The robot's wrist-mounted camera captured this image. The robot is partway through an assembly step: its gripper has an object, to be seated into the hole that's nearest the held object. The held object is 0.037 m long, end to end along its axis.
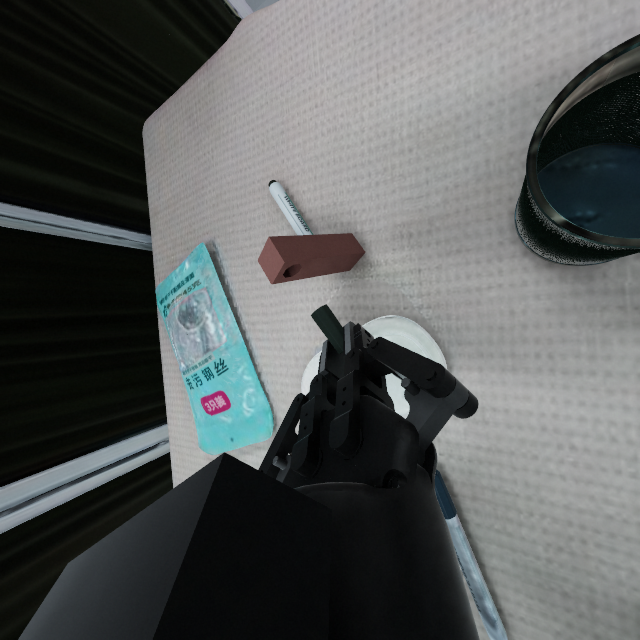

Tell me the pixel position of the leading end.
(318, 310)
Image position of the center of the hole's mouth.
(292, 270)
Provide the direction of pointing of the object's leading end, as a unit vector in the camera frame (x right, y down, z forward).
[-0.57, -0.80, 0.17]
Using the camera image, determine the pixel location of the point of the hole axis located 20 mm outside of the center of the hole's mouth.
(304, 290)
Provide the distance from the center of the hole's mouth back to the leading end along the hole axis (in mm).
40
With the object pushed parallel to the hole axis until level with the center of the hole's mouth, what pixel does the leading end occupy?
(293, 269)
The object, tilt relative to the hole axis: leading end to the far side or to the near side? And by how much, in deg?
5.3° to the near side
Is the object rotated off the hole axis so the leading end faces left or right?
Left
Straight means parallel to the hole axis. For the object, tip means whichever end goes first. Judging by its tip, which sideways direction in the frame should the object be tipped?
Right
